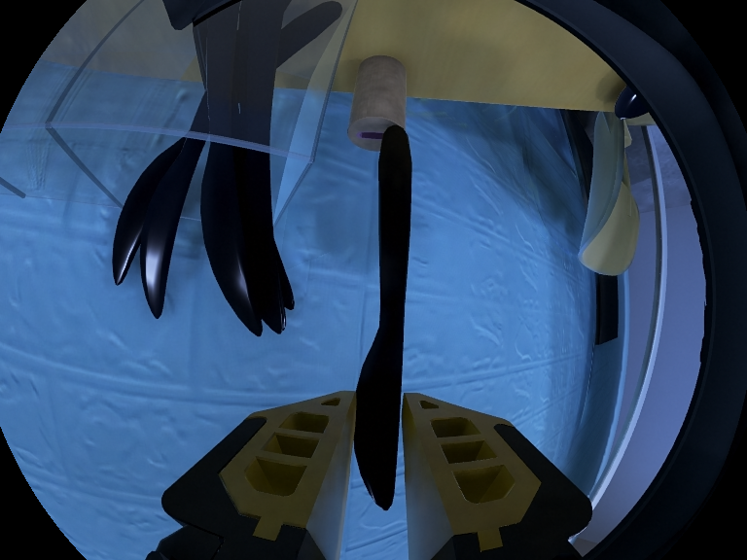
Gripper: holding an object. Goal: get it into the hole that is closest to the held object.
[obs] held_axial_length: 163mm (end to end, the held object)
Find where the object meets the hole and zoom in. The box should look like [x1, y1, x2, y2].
[300, 90, 440, 230]
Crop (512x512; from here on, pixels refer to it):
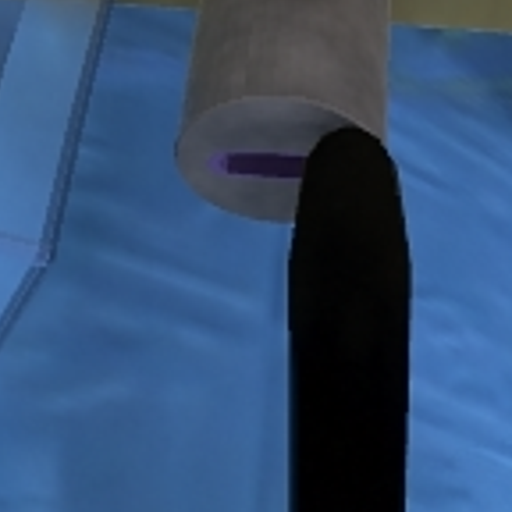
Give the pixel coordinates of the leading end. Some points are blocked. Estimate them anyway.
(351, 132)
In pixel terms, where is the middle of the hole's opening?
(279, 166)
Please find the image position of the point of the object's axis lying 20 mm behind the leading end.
(346, 262)
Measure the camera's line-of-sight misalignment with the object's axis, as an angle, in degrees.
49
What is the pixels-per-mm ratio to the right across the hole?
7.6
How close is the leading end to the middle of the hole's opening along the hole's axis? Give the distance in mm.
1 mm
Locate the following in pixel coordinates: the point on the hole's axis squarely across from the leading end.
(279, 173)
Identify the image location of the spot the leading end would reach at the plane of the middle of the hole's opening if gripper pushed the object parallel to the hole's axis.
(352, 125)
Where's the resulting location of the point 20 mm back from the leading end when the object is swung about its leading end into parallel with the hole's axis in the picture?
(345, 264)
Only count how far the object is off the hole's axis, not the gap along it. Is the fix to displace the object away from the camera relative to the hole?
Yes
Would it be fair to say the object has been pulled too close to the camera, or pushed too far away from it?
pulled
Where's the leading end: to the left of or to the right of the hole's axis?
Right
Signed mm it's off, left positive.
-9 mm
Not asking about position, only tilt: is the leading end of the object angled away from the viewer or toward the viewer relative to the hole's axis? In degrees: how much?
1° away
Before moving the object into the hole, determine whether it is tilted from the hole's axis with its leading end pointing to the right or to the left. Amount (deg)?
0°
